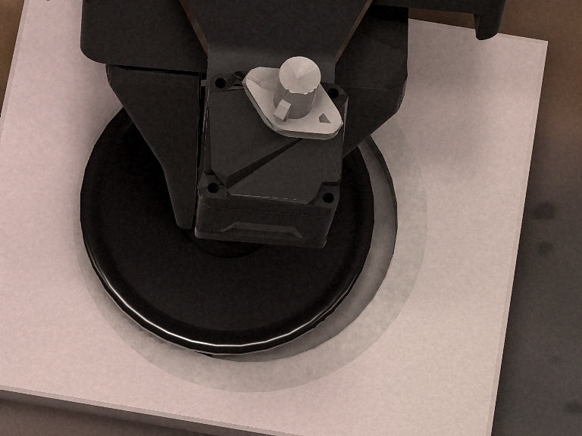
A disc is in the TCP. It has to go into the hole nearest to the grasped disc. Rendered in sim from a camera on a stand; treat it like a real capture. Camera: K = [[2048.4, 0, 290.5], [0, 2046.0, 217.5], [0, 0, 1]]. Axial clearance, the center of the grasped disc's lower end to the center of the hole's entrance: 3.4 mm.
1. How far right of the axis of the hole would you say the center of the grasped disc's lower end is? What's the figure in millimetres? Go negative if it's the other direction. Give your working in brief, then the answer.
Bottom at (227, 210), hole at (250, 216)
Gap along the axis ≈ 3.4 mm
Pushed straight in, it lands at (227, 213)
Its miss has a component of 23.0 px left
Scale that way ≈ 3.85 px/mm
Offset = 23.0 / 3.85 = 6.0 mm
Final answer: -6.0

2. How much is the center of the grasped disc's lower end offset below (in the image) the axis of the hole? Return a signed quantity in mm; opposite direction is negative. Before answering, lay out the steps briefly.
Bottom at (227, 210), hole at (250, 216)
Gap along the axis ≈ 3.4 mm
Pushed straight in, it lands at (227, 213)
Its miss has a component of 3.0 px up in the image
Scale that way ≈ 3.74 px/mm
Offset = 3.0 / 3.74 = 0.8 mm
Final answer: -0.8

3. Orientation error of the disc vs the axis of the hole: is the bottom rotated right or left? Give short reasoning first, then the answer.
Bottom at (227, 210)
10 mm back along its center line: (230, 201)
If it were straight, that would be at (226, 201)
The difference has a component of 3.5 px right
At about 3.94 px/mm, that's 3.5 / 3.94 = 0.9 mm
Its rear end leans asin(0.9 / 10) = 5° that way, so its bottom points left
Final answer: Left

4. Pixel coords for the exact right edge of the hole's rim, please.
(398, 217)

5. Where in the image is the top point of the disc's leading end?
(228, 70)

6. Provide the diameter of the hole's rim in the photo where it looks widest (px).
295 px

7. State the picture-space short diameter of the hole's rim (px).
284 px

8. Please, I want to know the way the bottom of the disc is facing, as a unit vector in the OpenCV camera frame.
[-0.10, 0.23, 0.97]

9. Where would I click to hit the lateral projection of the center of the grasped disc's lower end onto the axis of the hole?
(250, 213)

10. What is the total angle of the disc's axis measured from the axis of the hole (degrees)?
5°
